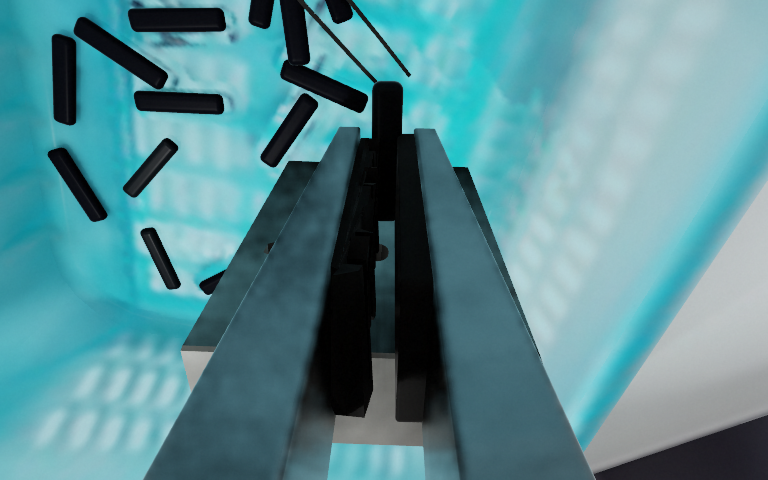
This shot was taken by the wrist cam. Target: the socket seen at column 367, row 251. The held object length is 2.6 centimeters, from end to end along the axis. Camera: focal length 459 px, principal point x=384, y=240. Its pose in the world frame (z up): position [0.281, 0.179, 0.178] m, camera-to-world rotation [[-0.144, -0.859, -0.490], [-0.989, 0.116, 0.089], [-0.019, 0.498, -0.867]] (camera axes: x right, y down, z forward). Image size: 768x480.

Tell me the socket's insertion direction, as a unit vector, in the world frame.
[-0.98, 0.18, 0.00]
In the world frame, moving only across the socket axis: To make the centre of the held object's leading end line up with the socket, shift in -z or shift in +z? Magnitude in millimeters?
-z, 7 mm
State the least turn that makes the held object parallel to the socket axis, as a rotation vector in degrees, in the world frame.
[0, 0, -1]
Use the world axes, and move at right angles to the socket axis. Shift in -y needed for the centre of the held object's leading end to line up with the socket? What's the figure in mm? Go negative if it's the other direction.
-4
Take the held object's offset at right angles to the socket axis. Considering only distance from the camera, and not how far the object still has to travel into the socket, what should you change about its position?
Move it farther from the camera
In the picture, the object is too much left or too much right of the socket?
Too much right
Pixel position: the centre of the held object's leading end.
x=385, y=219
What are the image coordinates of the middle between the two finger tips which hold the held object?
x=385, y=181
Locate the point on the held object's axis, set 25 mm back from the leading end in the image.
x=387, y=88
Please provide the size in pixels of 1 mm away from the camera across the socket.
2.3
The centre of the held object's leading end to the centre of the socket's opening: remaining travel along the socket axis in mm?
12 mm
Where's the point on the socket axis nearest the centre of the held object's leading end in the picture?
x=368, y=203
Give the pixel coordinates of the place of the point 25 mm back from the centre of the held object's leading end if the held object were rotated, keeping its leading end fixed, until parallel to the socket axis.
x=389, y=88
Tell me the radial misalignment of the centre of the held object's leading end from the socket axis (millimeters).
8 mm
